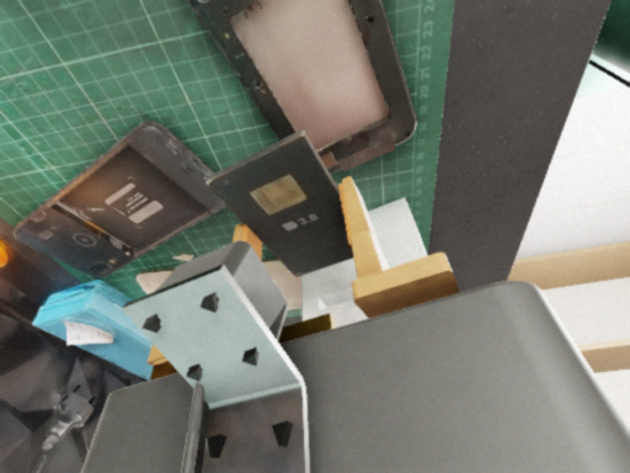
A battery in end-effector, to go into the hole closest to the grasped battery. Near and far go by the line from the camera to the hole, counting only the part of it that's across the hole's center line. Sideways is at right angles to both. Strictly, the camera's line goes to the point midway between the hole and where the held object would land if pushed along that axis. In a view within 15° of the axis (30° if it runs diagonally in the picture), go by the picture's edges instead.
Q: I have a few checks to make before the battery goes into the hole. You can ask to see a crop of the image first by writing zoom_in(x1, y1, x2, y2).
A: zoom_in(210, 120, 440, 350)
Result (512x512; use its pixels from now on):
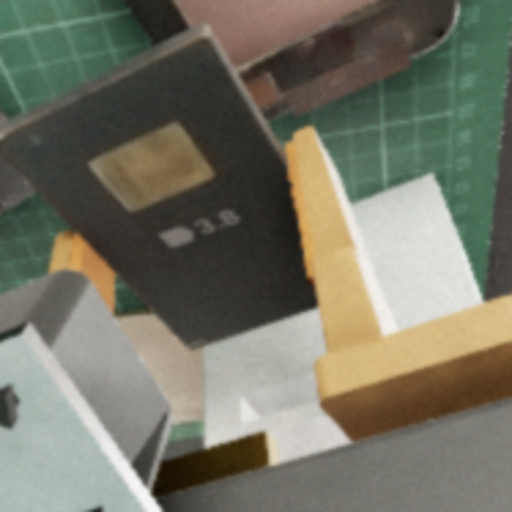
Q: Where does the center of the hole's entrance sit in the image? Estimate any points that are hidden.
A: (326, 383)
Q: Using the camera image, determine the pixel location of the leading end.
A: (272, 317)
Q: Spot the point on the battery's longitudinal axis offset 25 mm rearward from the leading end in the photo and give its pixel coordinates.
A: (225, 257)
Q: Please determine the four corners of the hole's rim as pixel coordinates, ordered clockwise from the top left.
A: (240, 395), (414, 340), (422, 368), (241, 423)
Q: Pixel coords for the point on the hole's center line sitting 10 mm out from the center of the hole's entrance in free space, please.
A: (312, 364)
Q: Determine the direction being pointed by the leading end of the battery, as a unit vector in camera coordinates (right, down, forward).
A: [0.46, 0.60, 0.66]
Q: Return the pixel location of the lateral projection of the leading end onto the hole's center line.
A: (279, 321)
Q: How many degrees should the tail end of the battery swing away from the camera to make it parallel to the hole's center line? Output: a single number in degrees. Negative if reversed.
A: 0
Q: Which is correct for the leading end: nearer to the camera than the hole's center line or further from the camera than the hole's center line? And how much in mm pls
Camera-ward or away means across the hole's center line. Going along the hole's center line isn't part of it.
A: 2.5 mm further
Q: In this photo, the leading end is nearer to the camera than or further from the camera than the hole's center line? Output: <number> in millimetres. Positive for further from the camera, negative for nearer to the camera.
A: 2.5
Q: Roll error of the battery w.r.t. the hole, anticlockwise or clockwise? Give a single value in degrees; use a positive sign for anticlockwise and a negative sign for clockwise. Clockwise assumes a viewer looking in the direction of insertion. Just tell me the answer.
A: -1
